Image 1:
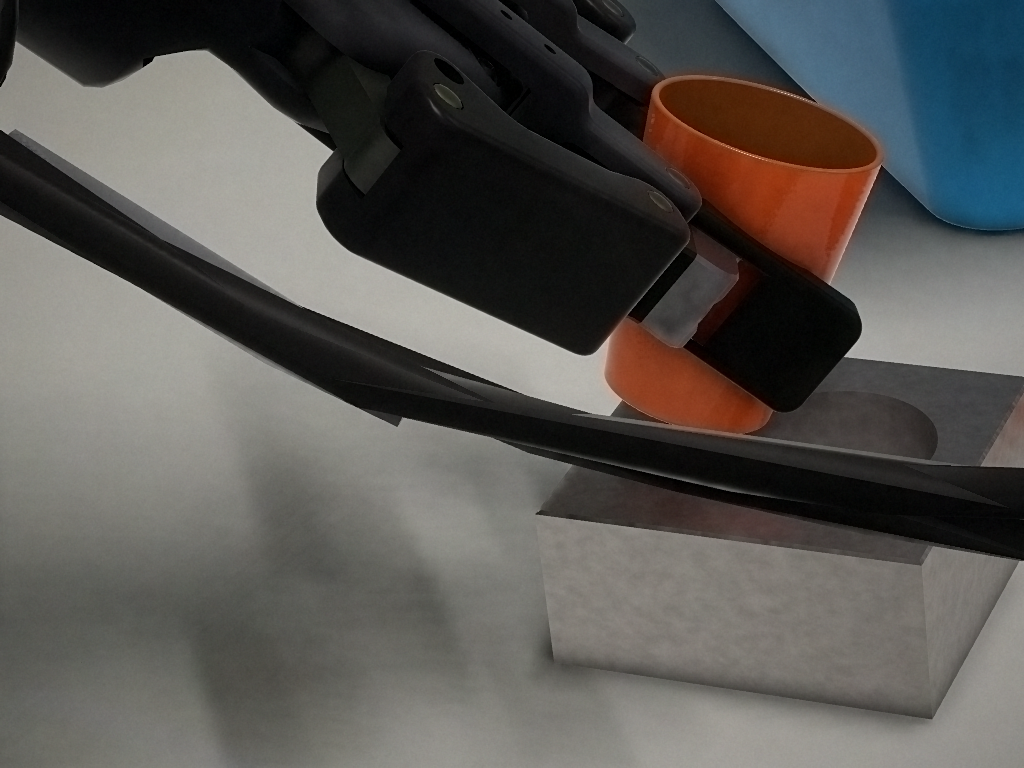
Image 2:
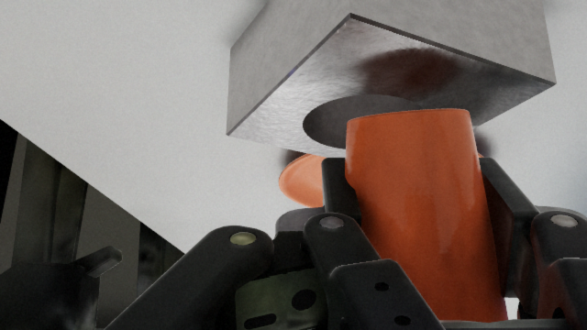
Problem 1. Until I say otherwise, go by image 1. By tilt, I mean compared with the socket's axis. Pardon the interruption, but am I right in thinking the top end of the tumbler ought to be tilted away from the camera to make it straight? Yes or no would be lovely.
No

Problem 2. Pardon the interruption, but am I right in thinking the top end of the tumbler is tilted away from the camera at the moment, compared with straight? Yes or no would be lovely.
Yes

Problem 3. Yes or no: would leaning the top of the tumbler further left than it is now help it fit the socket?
yes

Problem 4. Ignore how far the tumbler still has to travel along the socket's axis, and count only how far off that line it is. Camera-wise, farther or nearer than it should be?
Farther

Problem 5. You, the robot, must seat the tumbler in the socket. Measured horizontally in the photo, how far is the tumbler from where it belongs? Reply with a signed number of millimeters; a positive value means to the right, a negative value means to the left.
-24.8 mm
